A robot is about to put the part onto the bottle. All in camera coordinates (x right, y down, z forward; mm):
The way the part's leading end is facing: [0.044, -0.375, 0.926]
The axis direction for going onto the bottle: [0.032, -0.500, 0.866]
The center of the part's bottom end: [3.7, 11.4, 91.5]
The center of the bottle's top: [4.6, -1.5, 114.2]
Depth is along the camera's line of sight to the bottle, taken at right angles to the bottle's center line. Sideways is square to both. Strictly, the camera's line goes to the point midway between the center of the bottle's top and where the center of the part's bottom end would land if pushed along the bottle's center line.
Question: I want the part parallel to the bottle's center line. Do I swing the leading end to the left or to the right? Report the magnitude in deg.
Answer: left, 1°
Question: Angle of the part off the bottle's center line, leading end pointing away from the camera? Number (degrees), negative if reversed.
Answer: 8
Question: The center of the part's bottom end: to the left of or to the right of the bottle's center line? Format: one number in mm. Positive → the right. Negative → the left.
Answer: -0.1
